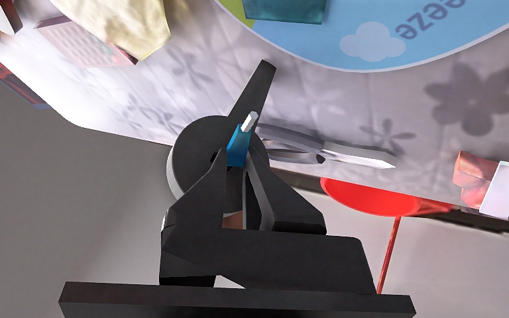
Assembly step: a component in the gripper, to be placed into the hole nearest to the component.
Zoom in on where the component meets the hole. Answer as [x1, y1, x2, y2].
[190, 110, 290, 210]
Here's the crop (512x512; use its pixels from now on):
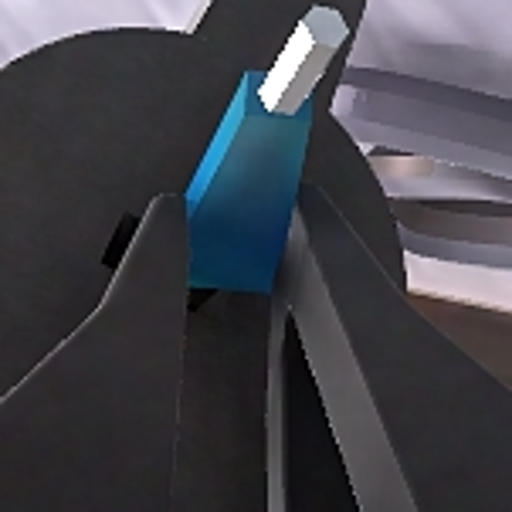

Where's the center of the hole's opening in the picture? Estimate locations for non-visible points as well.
[171, 267]

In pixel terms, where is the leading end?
[217, 271]

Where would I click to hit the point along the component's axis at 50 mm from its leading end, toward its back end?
[306, 38]

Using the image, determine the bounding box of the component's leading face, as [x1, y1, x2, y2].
[157, 244, 277, 299]

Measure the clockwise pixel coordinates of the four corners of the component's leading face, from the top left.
[161, 244], [277, 260], [274, 299], [157, 283]

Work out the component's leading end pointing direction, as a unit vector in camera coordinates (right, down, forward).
[-0.21, 0.43, 0.88]

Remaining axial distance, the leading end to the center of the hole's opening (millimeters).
9.9 mm

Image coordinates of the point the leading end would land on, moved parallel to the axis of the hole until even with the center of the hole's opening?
[191, 294]

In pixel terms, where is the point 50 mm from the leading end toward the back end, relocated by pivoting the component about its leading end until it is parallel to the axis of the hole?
[396, 118]

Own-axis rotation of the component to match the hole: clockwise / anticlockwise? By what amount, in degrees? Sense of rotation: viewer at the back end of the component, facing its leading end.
Clockwise, 17 degrees

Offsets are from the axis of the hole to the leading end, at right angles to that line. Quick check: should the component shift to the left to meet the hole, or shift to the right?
It should shift to the left.

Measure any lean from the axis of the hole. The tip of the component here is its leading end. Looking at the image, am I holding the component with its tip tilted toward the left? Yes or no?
No

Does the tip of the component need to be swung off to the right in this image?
No.

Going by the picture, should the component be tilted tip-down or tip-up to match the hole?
tip-up

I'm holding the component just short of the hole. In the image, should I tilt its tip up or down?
Up

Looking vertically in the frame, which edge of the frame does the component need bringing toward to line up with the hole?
The top edge

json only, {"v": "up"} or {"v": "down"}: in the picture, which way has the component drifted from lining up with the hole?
{"v": "down"}
